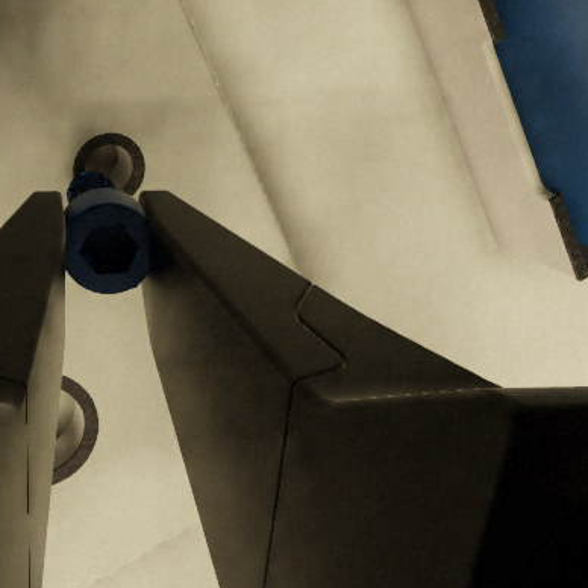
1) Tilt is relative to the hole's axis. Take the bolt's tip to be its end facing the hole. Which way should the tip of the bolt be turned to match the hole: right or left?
Left
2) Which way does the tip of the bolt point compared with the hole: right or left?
Right
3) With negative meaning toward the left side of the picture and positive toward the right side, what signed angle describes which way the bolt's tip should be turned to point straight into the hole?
-9°
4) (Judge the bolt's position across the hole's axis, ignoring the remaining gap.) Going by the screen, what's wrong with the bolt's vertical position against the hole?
It's low
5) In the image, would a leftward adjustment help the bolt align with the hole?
No
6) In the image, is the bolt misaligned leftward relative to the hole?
Yes
